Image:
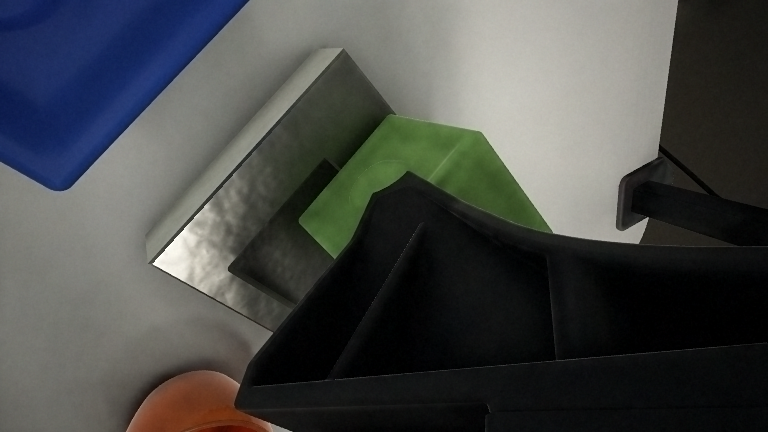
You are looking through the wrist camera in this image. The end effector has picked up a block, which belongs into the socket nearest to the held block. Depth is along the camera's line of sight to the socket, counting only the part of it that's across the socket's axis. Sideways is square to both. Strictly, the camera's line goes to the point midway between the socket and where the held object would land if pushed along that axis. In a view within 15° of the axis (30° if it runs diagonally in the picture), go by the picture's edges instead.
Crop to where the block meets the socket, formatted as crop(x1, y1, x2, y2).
crop(80, 0, 510, 430)
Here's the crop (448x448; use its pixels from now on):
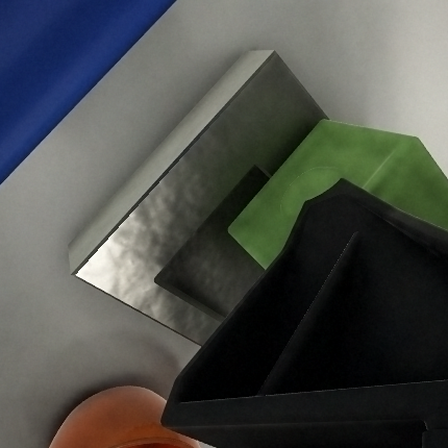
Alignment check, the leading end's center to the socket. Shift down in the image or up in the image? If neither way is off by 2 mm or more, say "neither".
Down
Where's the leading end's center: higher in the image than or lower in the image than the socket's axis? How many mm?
29 mm higher
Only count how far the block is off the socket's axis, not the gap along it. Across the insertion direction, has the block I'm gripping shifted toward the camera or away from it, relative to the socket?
It has shifted away from the camera.
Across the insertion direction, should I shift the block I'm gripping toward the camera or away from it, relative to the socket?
I should shift it toward the camera.
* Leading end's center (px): (319, 214)
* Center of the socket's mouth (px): (257, 260)
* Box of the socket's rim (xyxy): [151, 160, 342, 346]
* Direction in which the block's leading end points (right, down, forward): [-0.48, -0.30, 0.83]
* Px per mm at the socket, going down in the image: 2.6
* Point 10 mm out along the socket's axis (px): (268, 270)
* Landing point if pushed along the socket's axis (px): (313, 211)
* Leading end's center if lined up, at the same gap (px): (261, 264)
